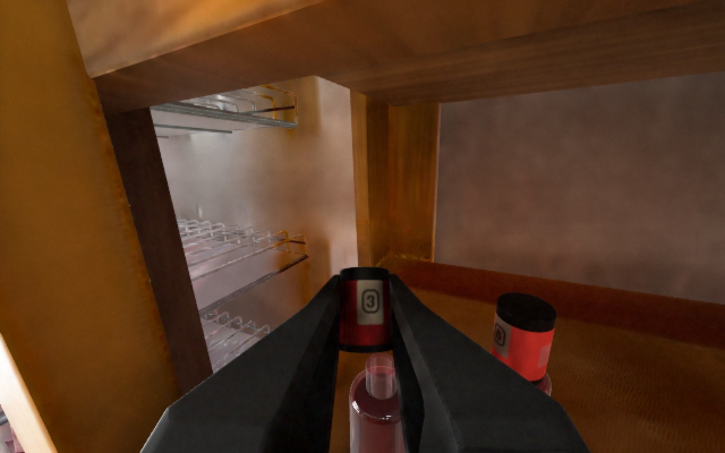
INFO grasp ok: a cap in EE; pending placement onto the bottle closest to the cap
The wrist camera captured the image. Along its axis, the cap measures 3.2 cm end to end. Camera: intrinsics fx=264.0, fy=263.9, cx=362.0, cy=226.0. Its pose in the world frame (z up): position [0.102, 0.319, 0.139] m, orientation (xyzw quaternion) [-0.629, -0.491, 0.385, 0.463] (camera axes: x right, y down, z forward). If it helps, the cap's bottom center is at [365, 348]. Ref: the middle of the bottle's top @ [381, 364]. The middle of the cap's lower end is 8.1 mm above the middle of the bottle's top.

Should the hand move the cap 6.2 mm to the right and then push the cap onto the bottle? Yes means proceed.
No. Tilt the cap's top 33° toward the viewer, pivoting on its bottom. Then make that move, and push it straight on.
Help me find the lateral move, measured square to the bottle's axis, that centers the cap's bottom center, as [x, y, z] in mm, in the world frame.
[1.1, 6.1, 0.0]
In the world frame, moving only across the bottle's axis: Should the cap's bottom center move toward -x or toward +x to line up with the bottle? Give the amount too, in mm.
1.1 mm +x
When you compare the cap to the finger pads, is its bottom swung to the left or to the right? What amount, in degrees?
0°
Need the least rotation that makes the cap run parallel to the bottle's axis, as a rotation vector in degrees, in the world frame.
[8, 32, 0]
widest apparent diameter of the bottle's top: 32 px
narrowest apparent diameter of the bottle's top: 24 px
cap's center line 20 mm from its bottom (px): [365, 297]
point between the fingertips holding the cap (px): [365, 285]
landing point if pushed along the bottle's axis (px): [366, 364]
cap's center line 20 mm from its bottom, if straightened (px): [364, 305]
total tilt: 33°
